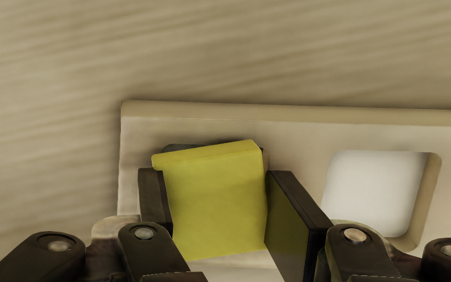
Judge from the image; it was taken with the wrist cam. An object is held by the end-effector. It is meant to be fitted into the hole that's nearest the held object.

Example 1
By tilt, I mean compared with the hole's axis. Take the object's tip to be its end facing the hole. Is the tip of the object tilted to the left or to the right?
The tip is tilted to the left.

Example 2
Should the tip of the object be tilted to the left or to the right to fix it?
The tip should be tilted to the right.
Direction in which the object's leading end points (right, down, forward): [0.01, -0.24, 0.97]
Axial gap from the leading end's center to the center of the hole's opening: 0.0060 m

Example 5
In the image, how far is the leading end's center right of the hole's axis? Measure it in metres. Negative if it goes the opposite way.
-0.0005

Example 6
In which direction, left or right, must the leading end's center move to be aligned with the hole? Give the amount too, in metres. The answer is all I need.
Right, 0.0005 m
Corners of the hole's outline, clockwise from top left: [160, 143], [271, 147], [256, 247], [153, 242]
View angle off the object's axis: 24 degrees
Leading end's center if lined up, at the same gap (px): [212, 207]

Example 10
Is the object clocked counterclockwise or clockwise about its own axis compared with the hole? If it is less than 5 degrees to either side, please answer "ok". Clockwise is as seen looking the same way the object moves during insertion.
Counterclockwise

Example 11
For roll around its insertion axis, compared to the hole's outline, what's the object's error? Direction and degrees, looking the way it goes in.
Counterclockwise 11°
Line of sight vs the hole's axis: 32 degrees

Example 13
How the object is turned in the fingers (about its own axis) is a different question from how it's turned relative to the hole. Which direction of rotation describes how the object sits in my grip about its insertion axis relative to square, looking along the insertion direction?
Counterclockwise

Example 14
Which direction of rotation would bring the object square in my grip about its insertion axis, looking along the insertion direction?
Clockwise
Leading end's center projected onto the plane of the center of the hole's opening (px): [205, 184]
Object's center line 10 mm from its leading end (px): [213, 207]

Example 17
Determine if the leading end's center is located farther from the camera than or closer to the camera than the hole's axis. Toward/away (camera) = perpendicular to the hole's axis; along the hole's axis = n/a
Closer

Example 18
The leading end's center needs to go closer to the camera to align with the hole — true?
No
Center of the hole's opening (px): [210, 196]
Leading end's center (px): [207, 194]
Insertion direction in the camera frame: [0.04, -0.39, 0.92]

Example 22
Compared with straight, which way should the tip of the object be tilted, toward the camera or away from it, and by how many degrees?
Toward the camera, 8°

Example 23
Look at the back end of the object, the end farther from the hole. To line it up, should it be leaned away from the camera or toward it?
Away
